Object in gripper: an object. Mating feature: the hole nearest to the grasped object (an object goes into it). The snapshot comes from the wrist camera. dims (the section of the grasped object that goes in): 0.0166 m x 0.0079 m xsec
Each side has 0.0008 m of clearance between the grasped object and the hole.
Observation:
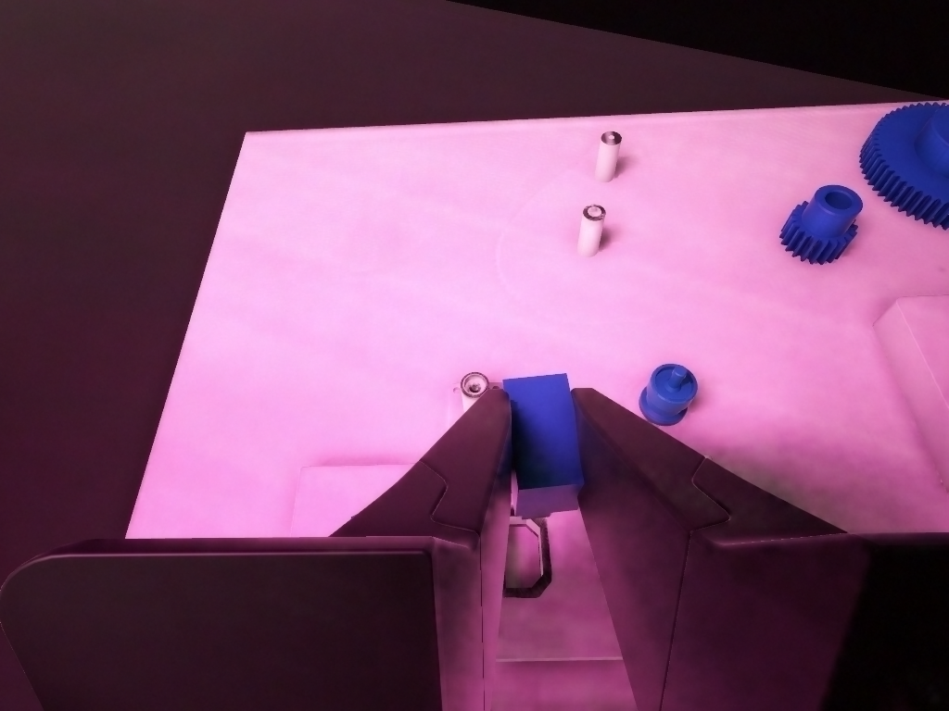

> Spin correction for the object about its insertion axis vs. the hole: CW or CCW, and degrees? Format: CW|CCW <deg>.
CW 5
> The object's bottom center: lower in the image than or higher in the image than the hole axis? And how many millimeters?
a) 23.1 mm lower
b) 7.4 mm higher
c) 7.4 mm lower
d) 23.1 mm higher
b
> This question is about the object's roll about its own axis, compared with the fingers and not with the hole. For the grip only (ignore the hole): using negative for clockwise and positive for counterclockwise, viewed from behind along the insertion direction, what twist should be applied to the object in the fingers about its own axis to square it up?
-6°
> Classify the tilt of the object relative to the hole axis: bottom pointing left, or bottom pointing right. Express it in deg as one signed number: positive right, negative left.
-1
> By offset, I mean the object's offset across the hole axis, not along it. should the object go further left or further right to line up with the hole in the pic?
further left
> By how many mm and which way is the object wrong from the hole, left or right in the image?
1.8 mm right
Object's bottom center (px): x=534, y=479
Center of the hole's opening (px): x=523, y=550
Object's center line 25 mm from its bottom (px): x=543, y=431
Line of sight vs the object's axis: 20°
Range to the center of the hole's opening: 15.7 cm
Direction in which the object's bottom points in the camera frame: [0.03, 0.52, 0.85]
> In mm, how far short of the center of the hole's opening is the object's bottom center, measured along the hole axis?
Can't tell exactly when looking along the axis: probably 28 to 45 mm. A look from the side would settle it.
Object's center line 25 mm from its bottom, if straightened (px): x=541, y=432
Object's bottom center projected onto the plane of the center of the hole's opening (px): x=528, y=521
